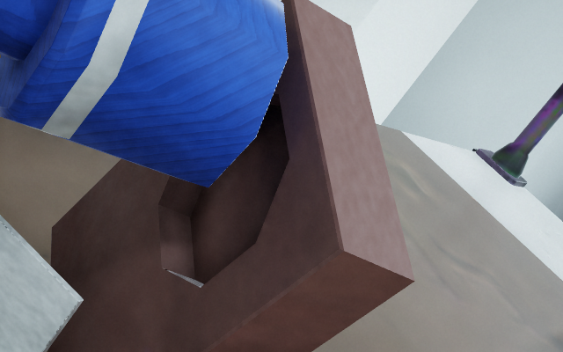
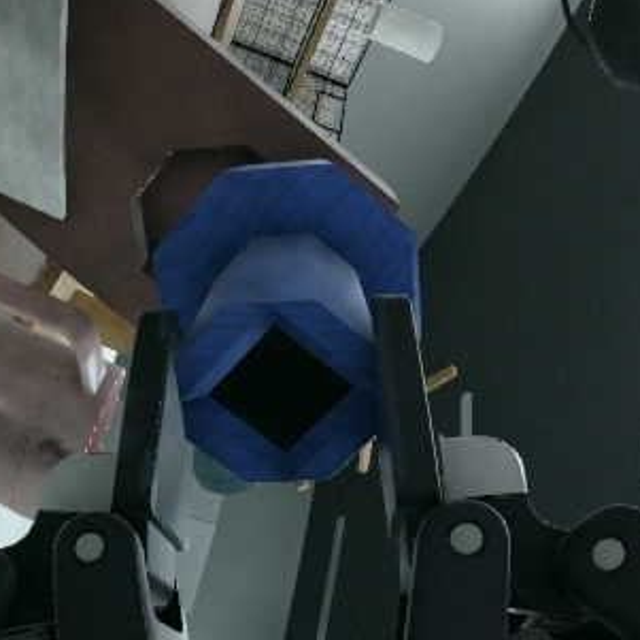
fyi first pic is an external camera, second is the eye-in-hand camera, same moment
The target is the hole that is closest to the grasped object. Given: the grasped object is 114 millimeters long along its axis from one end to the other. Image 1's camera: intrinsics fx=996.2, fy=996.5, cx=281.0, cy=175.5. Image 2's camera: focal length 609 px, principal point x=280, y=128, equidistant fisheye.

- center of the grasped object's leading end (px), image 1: x=230, y=93
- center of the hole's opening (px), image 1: x=218, y=183
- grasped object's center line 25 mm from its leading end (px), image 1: x=158, y=59
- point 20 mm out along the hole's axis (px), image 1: x=166, y=160
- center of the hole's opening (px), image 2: x=218, y=232
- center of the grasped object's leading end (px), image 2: x=292, y=247
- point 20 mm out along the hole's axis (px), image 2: x=211, y=251
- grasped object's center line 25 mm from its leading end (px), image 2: x=290, y=265
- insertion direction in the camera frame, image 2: [0.02, -0.15, 0.99]
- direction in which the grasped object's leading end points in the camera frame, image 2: [0.04, -0.03, 1.00]
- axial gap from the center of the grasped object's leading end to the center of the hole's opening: 10.4 mm
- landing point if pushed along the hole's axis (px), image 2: x=292, y=237
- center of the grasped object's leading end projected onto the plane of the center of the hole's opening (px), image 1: x=256, y=106

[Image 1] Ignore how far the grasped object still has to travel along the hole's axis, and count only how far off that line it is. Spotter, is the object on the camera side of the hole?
Yes

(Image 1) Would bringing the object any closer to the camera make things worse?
Yes

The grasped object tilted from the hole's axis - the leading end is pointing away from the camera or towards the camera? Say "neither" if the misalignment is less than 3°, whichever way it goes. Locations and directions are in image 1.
towards

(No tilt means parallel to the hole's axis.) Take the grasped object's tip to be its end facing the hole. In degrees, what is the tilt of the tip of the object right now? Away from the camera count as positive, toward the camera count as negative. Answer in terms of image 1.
-7.2°

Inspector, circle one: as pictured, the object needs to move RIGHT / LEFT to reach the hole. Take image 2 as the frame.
Left

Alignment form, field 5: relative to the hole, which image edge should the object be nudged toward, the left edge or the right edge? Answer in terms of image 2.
Left edge
